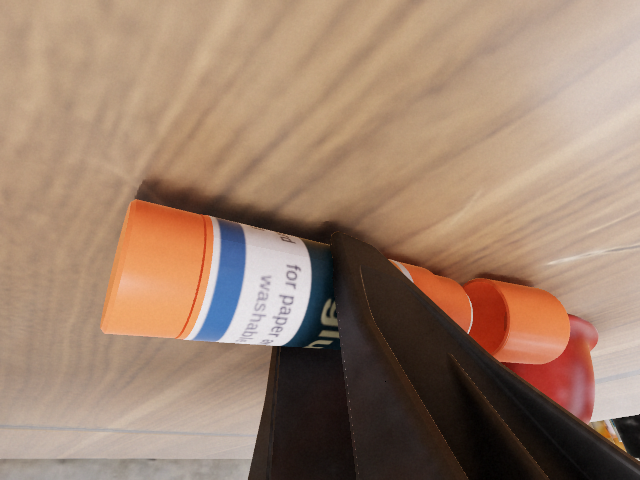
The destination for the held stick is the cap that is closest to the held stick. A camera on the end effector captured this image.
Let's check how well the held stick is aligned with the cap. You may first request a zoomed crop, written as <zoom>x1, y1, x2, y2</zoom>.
<zoom>150, 100, 530, 480</zoom>
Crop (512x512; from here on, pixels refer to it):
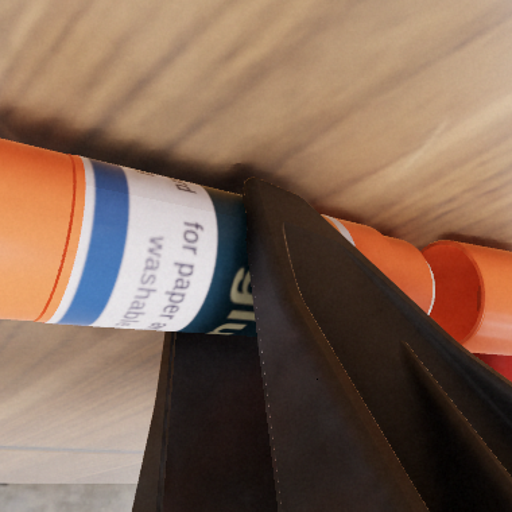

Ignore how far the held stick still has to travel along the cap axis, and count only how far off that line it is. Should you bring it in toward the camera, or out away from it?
In toward the camera

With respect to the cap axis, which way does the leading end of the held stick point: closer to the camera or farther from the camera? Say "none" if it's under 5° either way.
Farther

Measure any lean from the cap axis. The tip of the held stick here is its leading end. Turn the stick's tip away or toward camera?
toward
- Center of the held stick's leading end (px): [399, 289]
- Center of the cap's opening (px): [440, 293]
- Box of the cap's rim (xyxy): [406, 244, 481, 345]
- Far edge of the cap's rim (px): [406, 289]
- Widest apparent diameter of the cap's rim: 100 px
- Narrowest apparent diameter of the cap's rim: 75 px
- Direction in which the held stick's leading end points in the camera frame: [0.84, 0.21, 0.50]
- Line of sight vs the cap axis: 46°
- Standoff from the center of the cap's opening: 10.0 mm
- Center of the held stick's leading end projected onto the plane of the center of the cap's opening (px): [432, 293]
